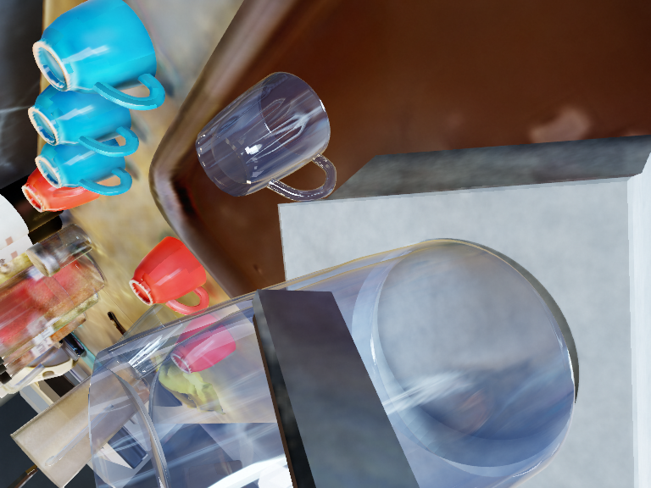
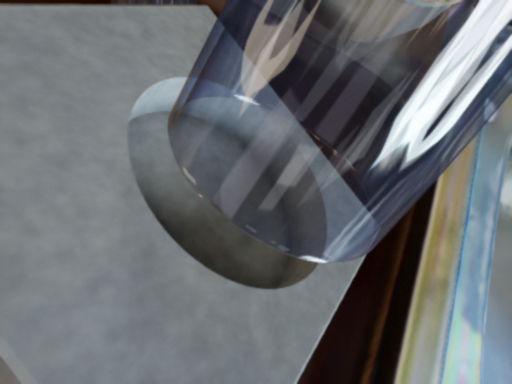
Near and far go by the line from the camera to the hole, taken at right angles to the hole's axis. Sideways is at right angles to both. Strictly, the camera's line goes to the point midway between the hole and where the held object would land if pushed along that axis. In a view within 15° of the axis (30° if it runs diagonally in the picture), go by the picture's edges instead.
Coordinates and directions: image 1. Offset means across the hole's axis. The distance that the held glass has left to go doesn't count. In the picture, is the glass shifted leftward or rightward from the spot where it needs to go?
It's shifted rightward.

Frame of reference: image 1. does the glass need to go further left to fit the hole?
yes

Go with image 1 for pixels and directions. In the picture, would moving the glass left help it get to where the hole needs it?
Yes

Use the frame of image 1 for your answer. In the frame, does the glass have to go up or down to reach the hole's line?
It has to go down in the frame.

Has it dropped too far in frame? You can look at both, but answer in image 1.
No

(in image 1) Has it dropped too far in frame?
No

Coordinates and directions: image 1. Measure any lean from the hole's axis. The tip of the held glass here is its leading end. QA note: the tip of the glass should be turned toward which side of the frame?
Left

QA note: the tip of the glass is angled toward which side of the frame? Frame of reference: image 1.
Right

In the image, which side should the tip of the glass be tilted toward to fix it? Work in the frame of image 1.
Left
